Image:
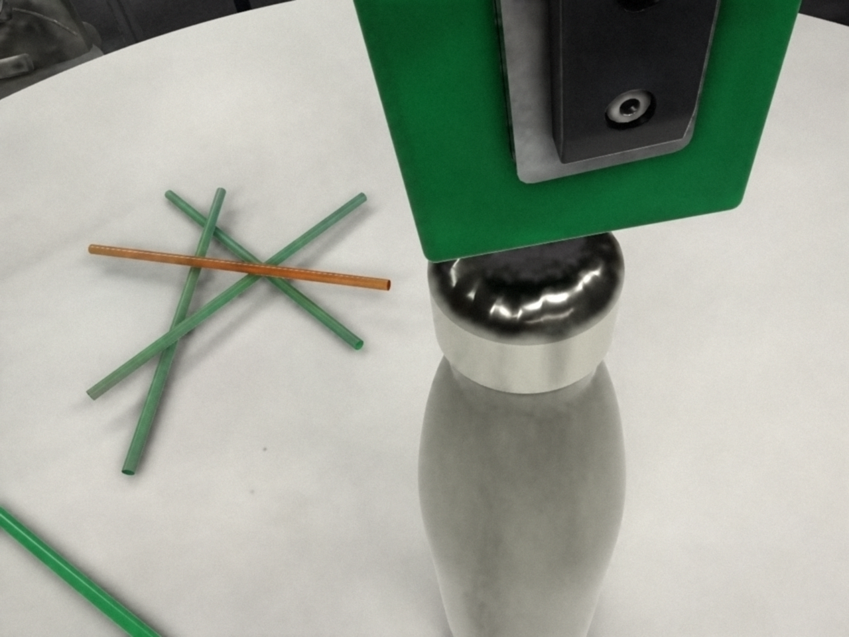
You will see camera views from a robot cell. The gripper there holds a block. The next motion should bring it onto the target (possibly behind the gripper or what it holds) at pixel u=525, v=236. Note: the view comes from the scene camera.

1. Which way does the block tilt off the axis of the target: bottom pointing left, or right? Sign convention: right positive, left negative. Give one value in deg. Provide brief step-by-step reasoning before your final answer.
Bottom at [551, 139]
10 mm back along its center line: [550, 93]
If it were straight, that would be at [554, 89]
The difference has a component of 4.1 px left
At about 6.08 px/mm, that's 4.1 / 6.08 = 0.7 mm
Its upper end leans asin(0.7 / 10) = 4° that way, so its bottom points right
Final answer: 4

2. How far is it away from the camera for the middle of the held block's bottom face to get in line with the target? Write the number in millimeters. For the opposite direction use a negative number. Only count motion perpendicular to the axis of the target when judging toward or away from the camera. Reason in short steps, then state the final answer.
Bottom at [551, 139], target at [525, 236]
Gap along the axis ≈ 25.1 mm
Pushed straight on, it lands at [545, 241]
Its miss has a component of 4.5 px toward the camera
Scale that way ≈ 3.33 px/mm
Offset = 4.5 / 3.33 = 1.4 mm
Final answer: 1.4

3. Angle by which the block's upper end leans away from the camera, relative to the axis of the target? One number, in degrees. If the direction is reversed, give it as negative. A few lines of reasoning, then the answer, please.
If it were straight, the block would be seen about 54° from end-on
It's seen about 49° from end-on
Its upper end leans 54 - 49 = 5° toward the camera, so its bottom points away from the camera
Final answer: -5
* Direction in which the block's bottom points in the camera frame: [0.18, 0.56, 0.81]
